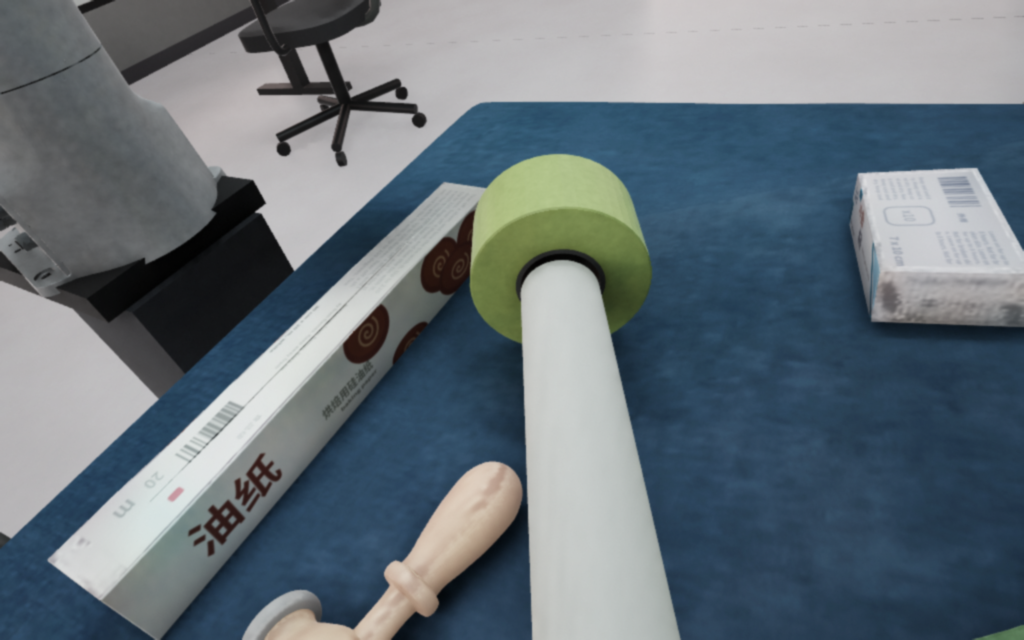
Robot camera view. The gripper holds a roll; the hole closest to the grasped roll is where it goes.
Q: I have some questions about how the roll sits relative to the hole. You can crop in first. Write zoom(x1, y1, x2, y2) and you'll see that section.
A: zoom(380, 190, 720, 530)
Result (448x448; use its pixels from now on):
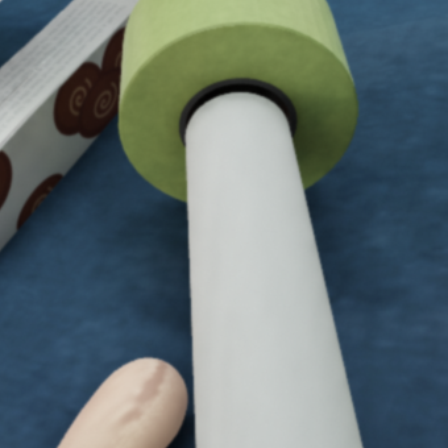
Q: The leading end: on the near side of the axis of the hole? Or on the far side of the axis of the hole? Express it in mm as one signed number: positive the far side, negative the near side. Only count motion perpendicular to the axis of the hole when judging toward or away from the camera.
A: -0.4
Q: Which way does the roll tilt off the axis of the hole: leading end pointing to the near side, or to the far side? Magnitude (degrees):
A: 6 degrees to the far side
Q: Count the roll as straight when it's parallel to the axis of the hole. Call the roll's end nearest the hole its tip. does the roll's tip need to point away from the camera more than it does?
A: no
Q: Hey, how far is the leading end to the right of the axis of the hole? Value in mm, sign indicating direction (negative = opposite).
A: -0.6
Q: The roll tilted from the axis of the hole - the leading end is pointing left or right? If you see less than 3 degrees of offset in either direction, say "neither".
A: neither
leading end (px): (237, 136)
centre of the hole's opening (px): (237, 126)
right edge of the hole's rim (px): (290, 120)
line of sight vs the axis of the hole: 40 degrees
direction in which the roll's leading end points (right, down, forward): [-0.01, -0.60, 0.80]
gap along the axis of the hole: 6.1 mm
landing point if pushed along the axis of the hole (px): (236, 125)
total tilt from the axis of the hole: 6 degrees
